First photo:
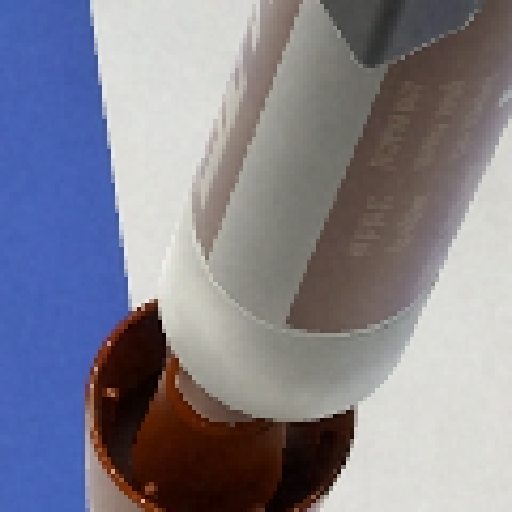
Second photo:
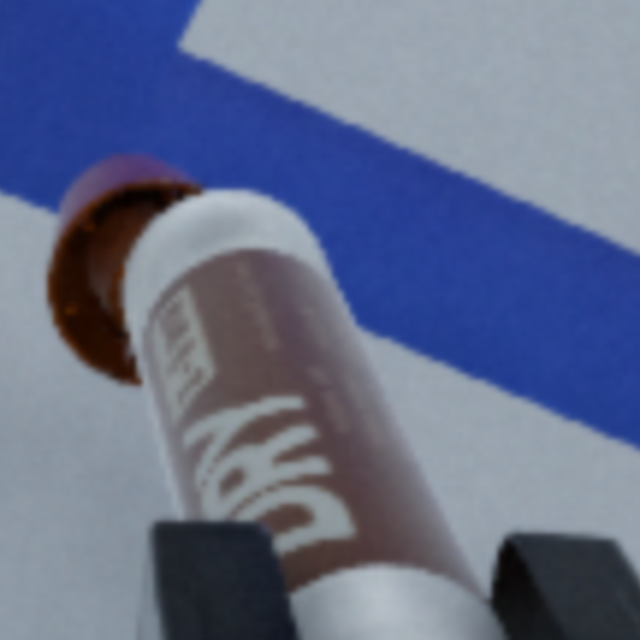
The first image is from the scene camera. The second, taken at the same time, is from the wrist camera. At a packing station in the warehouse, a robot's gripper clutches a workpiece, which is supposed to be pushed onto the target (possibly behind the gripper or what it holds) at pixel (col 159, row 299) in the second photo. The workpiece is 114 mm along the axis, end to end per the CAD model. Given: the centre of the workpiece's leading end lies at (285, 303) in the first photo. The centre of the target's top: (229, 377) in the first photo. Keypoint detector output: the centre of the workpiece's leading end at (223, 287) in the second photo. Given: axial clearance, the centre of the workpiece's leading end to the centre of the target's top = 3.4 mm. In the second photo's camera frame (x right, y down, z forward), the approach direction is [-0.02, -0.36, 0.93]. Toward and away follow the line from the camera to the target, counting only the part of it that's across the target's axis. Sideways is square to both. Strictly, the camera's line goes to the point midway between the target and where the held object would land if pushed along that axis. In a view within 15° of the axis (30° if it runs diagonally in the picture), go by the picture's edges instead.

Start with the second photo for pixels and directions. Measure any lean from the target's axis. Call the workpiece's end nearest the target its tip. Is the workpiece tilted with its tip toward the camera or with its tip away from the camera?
It's tilted 3° with its tip toward the camera.
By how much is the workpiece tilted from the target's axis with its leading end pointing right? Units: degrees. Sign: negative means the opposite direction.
2
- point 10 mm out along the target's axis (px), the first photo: (245, 318)
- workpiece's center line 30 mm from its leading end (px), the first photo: (352, 136)
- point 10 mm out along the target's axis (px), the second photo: (170, 328)
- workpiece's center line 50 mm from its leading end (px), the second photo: (301, 504)
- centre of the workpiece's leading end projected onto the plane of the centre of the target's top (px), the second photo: (218, 278)
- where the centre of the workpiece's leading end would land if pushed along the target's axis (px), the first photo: (279, 323)
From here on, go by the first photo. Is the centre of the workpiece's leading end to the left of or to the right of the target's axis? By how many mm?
right, 2 mm
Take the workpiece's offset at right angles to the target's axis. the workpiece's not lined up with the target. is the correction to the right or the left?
to the left
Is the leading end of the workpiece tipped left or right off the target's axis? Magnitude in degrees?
left, 2°
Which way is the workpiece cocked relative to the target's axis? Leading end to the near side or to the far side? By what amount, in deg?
far side, 3°
